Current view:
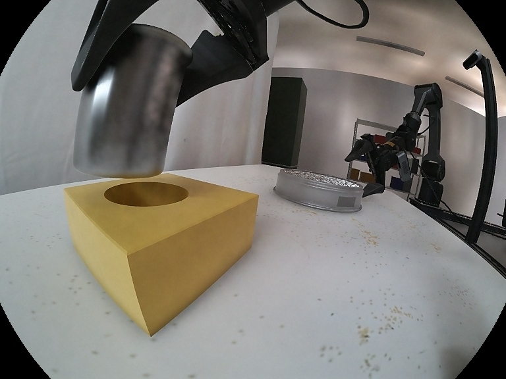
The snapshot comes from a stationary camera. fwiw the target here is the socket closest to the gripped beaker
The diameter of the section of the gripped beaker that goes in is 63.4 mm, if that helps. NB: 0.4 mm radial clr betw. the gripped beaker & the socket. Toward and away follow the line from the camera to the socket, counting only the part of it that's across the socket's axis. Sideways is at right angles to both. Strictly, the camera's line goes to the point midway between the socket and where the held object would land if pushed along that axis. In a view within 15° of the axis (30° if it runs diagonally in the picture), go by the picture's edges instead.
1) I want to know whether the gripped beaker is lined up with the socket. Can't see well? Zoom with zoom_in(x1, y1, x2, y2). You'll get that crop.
zoom_in(0, 10, 290, 300)
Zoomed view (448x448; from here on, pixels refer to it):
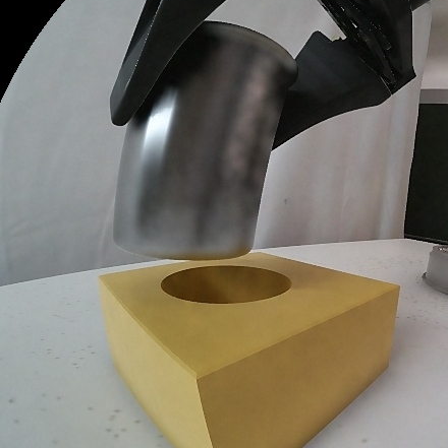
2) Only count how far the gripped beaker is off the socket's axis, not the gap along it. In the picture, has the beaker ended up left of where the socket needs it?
Yes
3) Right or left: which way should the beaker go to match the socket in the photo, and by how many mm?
Right, 20.3 mm
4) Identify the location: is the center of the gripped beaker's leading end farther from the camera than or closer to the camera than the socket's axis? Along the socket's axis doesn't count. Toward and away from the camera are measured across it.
closer
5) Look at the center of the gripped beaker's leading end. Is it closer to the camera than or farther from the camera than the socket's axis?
closer
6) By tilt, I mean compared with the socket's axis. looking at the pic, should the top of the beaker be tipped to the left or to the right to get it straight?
left
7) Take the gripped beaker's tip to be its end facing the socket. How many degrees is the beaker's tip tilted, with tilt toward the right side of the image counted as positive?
-4°
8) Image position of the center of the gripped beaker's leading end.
(182, 246)
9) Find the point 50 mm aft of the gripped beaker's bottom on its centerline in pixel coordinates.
(202, 126)
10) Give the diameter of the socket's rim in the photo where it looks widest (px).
131 px
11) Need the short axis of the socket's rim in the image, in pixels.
38 px
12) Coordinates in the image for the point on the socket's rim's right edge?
(289, 278)
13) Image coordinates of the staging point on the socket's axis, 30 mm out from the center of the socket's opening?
(228, 216)
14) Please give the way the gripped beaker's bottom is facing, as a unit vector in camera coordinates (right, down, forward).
[-0.19, 0.97, 0.18]
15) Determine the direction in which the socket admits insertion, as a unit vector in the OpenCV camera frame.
[-0.13, 0.97, 0.22]
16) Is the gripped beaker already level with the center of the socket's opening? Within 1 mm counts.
no
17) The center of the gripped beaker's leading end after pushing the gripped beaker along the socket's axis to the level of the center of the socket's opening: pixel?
(183, 287)
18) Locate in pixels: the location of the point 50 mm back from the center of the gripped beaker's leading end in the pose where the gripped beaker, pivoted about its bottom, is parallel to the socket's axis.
(194, 126)
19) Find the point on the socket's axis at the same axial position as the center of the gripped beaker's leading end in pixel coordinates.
(226, 243)
